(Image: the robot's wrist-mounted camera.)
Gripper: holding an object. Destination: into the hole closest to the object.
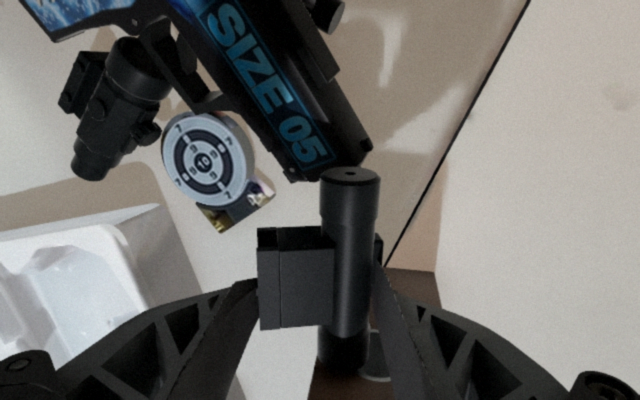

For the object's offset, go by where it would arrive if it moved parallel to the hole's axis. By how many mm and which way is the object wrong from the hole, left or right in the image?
11.5 mm left
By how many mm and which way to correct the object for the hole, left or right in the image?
11.5 mm right
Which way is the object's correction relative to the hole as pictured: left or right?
Right
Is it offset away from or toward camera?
Toward
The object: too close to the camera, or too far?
Too close
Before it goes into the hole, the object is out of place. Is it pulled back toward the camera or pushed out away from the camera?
Pulled back
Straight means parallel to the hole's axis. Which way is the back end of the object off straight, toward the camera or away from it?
Away from the camera, by 2°.
